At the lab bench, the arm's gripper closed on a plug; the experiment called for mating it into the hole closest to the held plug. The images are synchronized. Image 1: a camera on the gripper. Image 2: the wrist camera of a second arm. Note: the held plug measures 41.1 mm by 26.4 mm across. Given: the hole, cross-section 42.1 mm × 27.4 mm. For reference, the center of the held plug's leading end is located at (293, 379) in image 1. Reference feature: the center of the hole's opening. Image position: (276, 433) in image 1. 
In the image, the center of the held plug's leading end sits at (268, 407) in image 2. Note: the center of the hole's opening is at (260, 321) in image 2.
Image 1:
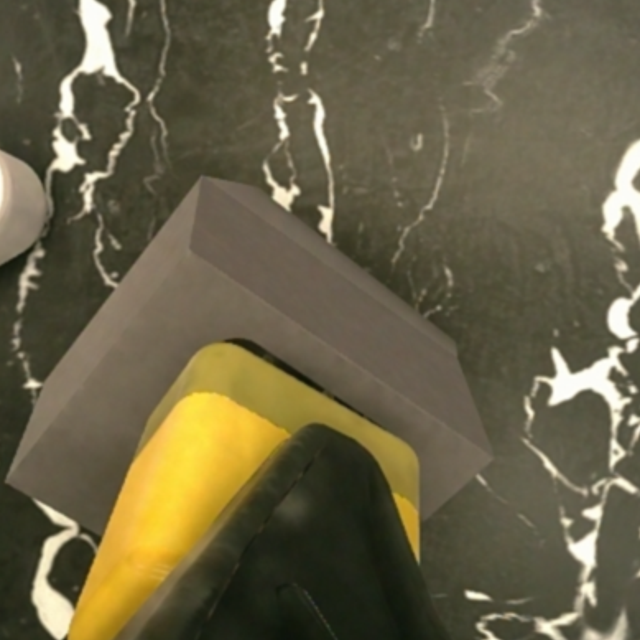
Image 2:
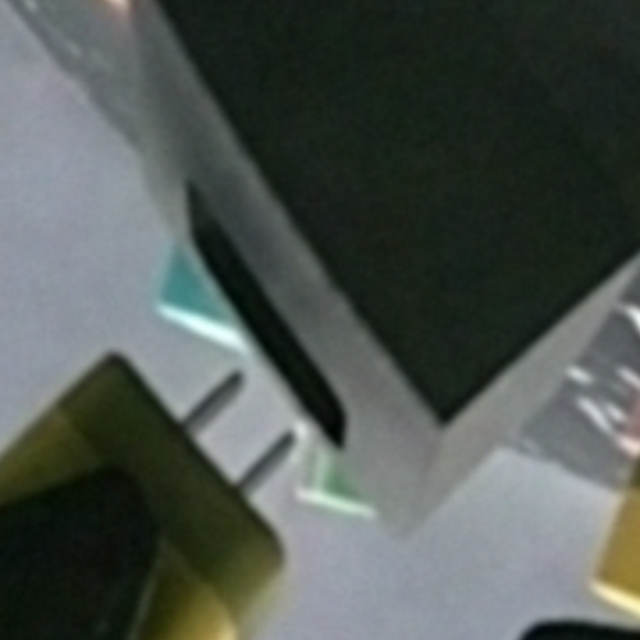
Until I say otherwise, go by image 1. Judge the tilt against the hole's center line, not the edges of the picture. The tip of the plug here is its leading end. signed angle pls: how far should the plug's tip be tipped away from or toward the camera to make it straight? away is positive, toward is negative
+5°
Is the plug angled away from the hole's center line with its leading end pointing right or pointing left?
Right
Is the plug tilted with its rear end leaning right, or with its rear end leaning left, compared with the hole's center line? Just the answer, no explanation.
Left
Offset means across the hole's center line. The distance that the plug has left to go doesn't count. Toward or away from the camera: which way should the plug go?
Away from the camera
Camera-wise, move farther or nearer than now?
Farther
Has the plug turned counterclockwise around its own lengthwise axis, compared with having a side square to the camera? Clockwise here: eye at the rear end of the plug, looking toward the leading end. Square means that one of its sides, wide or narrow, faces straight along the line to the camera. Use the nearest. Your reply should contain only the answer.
No
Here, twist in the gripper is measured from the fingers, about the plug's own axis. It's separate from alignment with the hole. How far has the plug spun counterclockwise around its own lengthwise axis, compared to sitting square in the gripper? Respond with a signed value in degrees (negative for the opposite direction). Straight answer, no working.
8
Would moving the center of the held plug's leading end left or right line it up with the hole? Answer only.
Left
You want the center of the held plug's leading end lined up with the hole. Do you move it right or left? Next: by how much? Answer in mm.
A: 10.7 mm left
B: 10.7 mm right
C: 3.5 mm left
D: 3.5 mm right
C
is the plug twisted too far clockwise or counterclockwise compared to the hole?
counterclockwise
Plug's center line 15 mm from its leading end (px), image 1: (282, 434)
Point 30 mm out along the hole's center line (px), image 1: (279, 543)
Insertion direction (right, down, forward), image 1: [0.04, -0.48, 0.88]
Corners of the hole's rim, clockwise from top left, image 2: (182, 163), (350, 408), (343, 461), (189, 244)
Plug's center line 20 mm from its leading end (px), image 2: (182, 493)
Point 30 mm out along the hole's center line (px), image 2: (114, 455)
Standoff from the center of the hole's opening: 4.3 mm
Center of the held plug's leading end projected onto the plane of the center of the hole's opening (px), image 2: (287, 389)
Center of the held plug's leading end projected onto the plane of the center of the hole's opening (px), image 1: (292, 366)
